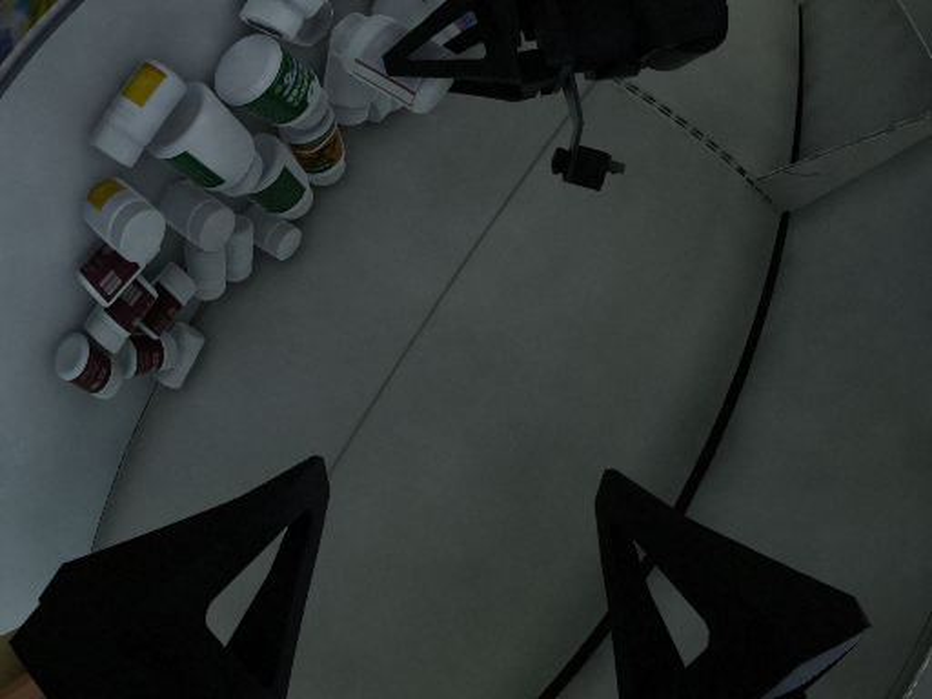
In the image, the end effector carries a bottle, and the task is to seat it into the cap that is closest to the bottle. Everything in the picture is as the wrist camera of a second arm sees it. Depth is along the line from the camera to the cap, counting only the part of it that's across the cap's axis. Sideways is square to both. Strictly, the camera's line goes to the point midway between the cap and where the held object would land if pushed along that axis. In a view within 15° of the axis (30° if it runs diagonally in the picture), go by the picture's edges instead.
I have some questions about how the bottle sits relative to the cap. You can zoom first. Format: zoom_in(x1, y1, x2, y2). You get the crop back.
zoom_in(240, 0, 520, 280)
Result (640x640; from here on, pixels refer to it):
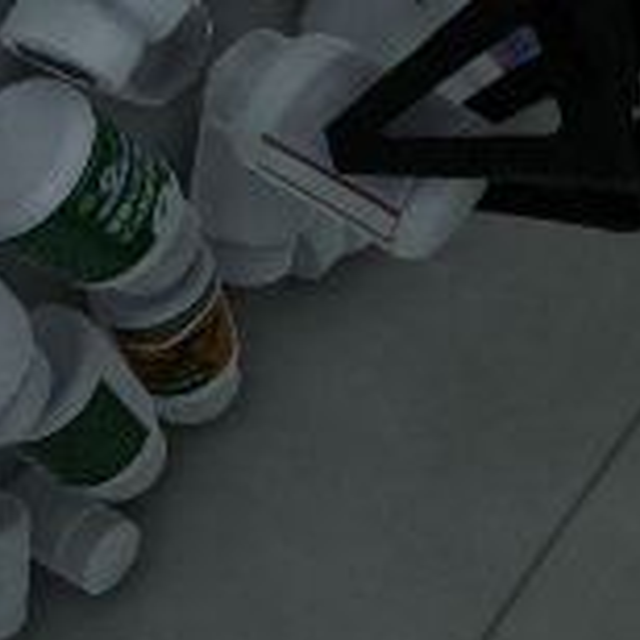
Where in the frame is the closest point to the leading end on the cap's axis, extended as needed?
(250, 77)
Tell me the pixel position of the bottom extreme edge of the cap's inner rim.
(147, 100)
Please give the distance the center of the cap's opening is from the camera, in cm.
33.4 cm
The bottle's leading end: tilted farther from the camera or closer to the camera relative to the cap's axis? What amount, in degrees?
Closer, 6°
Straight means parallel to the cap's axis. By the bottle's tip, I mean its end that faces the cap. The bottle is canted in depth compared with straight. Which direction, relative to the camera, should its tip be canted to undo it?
Away from the camera
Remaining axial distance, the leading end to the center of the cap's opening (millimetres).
34.9 mm
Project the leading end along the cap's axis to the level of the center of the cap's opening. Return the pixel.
(159, 50)
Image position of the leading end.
(240, 76)
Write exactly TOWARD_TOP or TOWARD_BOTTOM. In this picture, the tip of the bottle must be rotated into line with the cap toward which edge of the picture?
TOWARD_BOTTOM
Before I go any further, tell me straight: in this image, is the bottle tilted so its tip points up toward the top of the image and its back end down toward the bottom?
Yes
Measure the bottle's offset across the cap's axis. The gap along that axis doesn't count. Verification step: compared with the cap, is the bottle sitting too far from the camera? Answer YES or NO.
NO
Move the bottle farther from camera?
Yes
